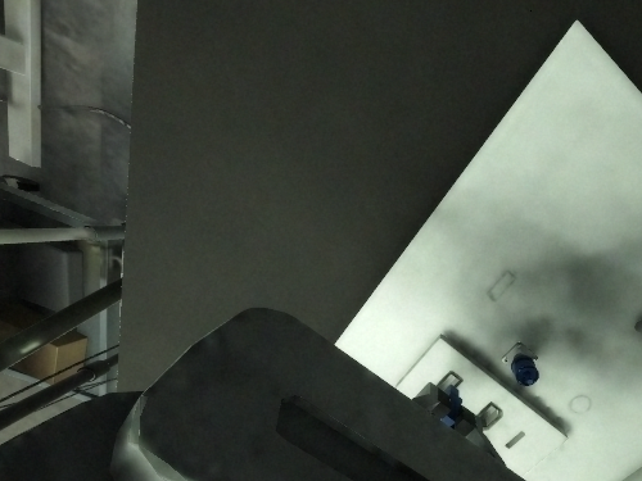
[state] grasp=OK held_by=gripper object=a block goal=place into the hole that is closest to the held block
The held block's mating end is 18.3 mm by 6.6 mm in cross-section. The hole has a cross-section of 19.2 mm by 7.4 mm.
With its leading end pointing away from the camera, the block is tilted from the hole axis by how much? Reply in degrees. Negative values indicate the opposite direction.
-4
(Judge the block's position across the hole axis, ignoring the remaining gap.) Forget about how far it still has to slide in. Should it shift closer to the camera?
No
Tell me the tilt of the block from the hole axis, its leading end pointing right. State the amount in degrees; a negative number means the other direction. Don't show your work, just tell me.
1
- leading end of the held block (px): (445, 396)
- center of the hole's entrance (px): (446, 386)
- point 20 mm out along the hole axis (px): (445, 402)
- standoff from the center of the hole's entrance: 16 mm
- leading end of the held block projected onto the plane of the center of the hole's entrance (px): (445, 384)
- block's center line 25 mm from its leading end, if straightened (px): (444, 419)
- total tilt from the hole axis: 4°
